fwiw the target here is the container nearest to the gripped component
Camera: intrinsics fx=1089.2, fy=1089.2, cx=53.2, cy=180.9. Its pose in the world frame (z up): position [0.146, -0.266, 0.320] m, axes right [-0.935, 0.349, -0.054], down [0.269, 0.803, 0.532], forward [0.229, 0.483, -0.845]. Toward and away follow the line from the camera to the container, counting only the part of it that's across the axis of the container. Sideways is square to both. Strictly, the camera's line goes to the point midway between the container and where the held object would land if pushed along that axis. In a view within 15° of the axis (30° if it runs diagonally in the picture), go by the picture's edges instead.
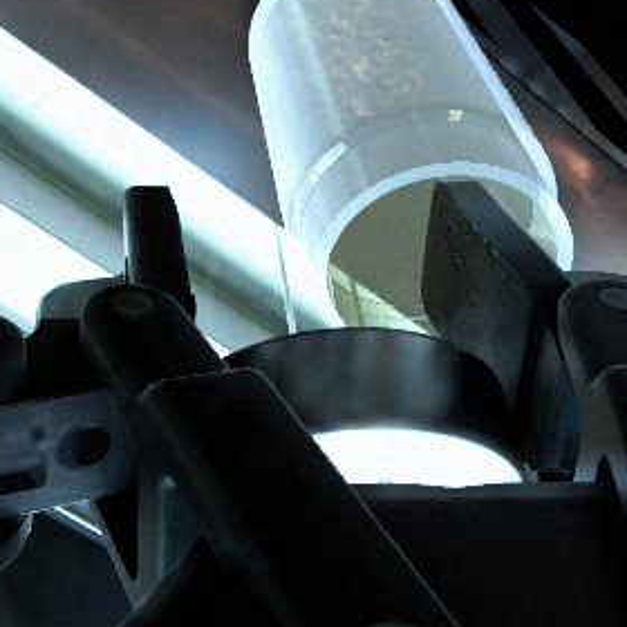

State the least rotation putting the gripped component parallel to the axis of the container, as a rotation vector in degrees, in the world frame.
[16, -4, 0]

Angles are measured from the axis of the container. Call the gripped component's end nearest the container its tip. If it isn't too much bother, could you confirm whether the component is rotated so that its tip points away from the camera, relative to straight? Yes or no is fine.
No

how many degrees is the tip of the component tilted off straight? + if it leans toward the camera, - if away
+16°

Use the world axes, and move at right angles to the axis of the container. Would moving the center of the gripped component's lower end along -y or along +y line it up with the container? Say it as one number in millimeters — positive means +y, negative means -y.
2

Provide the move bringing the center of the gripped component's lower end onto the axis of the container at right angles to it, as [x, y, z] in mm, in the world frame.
[-20.6, 1.9, 0.0]

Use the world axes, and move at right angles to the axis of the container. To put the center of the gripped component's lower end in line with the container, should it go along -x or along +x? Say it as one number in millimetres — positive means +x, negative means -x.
-21

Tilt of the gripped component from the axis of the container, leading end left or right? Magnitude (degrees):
4° right

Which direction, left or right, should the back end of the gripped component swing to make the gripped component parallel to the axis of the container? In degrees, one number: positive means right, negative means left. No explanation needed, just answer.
4

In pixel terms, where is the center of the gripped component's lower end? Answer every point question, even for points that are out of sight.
[330, 416]

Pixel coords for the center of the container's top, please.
[440, 269]

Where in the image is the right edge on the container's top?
[573, 234]

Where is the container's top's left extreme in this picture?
[315, 303]

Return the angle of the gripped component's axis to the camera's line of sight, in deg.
62

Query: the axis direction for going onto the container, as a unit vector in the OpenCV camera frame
[0.05, -0.53, 0.84]

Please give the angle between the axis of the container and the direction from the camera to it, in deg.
40

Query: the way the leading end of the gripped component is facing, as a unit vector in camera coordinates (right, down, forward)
[0.02, -0.75, 0.66]

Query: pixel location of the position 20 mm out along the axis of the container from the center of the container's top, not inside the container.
[476, 358]

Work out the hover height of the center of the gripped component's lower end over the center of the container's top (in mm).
27

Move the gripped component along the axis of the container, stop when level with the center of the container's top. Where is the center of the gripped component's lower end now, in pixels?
[303, 293]
